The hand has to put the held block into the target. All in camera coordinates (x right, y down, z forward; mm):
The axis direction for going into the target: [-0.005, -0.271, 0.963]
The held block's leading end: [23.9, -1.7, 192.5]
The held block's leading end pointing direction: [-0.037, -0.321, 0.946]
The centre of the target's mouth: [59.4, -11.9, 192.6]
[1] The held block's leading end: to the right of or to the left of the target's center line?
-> left
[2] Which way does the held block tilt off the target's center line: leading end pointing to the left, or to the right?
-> left
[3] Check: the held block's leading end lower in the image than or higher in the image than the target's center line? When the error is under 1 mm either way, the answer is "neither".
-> lower
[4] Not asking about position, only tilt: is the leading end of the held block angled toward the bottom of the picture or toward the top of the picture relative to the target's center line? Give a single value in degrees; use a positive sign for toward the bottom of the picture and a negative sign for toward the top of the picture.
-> -3.0
